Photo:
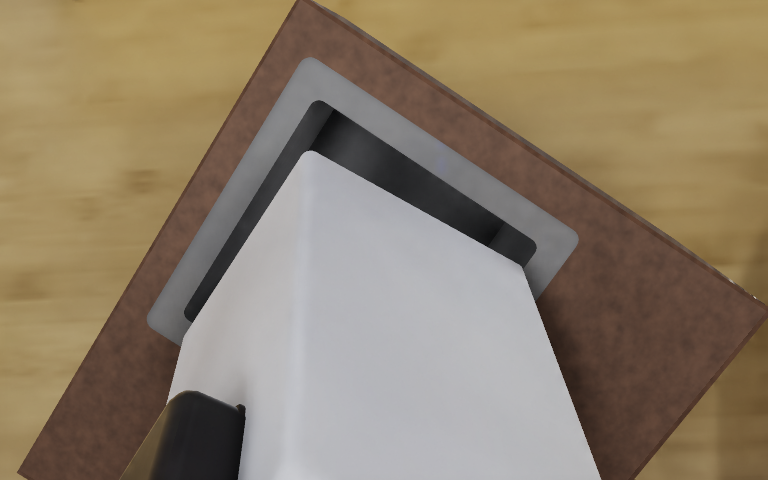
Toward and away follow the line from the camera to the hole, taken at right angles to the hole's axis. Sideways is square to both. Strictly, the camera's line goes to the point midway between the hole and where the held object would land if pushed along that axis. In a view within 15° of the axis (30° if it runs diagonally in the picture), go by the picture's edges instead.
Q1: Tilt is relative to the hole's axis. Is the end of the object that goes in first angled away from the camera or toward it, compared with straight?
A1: toward
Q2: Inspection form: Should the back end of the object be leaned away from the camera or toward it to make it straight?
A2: The back end should be leaned 16° toward the camera.
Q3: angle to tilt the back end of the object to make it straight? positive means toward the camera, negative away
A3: +16°
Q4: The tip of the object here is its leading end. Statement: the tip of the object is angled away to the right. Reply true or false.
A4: false
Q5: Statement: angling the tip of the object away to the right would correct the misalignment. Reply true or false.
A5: true
